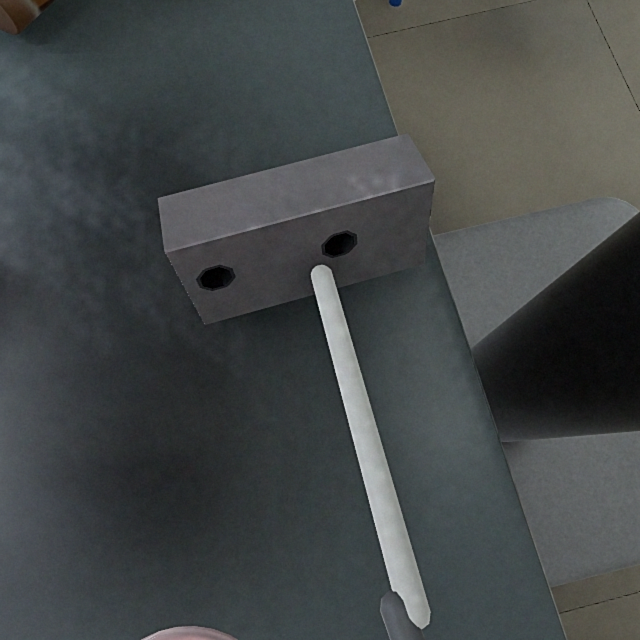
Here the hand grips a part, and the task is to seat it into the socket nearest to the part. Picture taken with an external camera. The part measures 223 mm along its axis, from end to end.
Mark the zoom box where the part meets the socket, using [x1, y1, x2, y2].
[250, 220, 380, 350]
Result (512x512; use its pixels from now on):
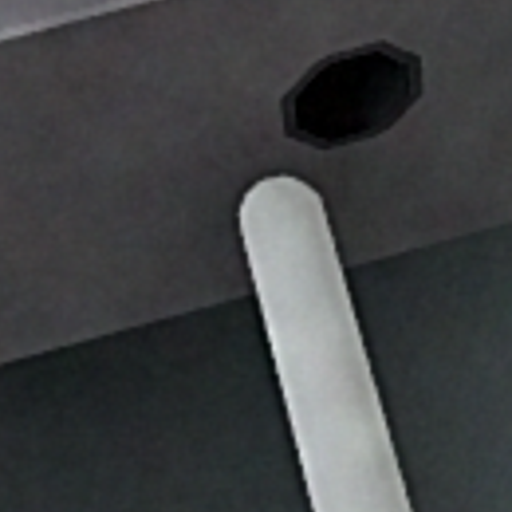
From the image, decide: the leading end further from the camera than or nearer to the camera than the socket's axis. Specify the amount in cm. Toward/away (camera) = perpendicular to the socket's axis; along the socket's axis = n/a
0.3 cm further
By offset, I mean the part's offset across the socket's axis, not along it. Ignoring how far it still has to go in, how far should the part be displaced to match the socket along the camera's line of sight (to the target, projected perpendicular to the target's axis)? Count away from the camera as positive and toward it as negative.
-3 mm
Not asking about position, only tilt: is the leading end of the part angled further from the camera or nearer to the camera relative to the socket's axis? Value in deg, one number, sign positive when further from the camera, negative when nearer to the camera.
1
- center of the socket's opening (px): [352, 97]
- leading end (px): [271, 189]
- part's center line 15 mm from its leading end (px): [329, 349]
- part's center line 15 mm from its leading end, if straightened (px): [327, 351]
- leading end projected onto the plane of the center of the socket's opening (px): [260, 159]
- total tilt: 1°
